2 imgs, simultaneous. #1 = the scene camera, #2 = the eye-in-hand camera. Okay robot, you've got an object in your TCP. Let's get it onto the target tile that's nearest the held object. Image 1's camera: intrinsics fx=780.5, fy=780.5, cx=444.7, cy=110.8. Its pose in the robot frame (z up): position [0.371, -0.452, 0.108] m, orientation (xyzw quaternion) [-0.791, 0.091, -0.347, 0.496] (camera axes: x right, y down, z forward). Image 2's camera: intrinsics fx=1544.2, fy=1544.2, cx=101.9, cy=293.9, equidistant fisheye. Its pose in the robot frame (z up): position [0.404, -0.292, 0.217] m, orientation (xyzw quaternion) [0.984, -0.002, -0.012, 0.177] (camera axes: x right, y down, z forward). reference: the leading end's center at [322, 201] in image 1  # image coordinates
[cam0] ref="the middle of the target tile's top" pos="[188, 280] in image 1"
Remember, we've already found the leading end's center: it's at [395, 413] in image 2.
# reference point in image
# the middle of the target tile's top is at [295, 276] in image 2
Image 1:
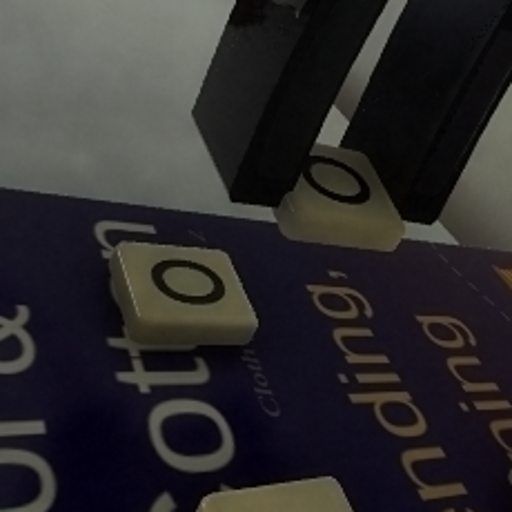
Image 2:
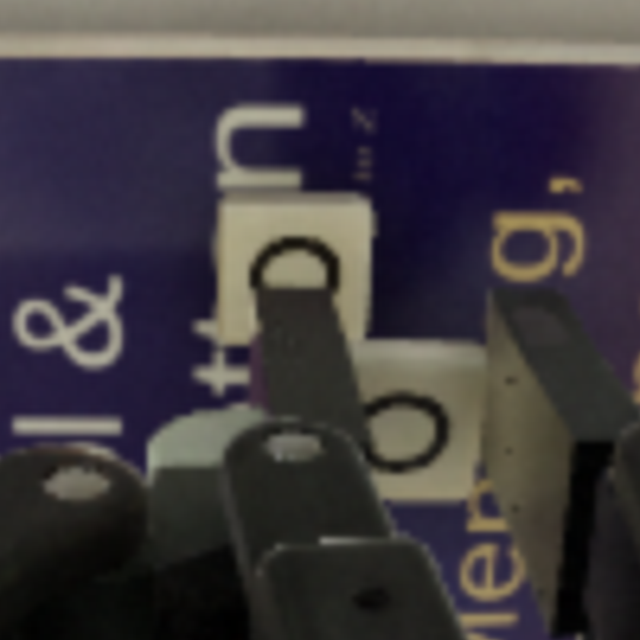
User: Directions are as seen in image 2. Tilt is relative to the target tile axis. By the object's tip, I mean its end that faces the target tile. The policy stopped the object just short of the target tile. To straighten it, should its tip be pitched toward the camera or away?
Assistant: Its tip should be pitched away from the camera.
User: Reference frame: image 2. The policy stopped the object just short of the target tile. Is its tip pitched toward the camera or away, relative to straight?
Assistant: Its tip is pitched toward the camera.
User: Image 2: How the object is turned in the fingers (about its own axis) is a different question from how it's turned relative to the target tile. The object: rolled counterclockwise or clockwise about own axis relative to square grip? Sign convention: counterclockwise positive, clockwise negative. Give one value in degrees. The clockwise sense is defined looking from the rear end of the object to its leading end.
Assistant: -1
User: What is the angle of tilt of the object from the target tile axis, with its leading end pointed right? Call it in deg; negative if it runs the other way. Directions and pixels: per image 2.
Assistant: 3
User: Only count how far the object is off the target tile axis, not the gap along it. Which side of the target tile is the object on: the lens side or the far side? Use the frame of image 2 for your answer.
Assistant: the far side
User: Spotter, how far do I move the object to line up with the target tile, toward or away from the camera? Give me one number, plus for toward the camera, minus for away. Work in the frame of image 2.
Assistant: +11.4 mm
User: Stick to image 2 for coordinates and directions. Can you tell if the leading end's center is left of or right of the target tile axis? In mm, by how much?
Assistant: 6.4 mm right
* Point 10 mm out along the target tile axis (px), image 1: [213, 229]
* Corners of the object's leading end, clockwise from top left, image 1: [248, 150], [354, 171], [397, 253], [282, 240]
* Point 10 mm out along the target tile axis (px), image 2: [303, 304]
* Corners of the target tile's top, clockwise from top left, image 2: [220, 202], [375, 202], [367, 347], [217, 347]
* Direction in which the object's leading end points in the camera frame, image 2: [0.03, -0.46, 0.89]
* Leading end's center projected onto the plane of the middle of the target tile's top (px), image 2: [368, 339]
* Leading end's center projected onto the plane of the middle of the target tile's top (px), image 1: [262, 320]
